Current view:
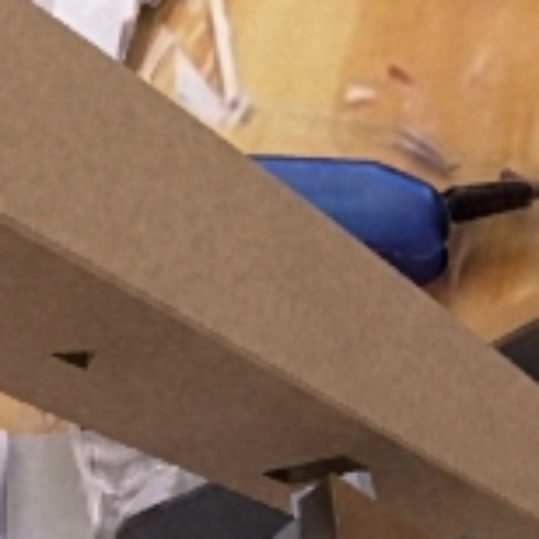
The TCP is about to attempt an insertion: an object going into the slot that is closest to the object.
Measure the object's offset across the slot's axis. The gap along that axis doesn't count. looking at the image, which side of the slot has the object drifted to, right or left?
right
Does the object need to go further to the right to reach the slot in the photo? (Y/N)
N
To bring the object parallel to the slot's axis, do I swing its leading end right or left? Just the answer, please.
Right
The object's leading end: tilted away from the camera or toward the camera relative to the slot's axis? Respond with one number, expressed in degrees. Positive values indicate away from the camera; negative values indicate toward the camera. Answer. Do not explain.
-6
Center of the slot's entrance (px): x=314, y=471
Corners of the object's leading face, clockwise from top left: x=288, y=494, x=355, y=469, x=370, y=471, x=304, y=495
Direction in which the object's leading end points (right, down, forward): [-0.20, -0.95, 0.25]
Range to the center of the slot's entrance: 10.7 cm
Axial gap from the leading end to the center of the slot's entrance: 1.5 mm
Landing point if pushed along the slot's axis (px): x=329, y=468
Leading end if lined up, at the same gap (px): x=314, y=485
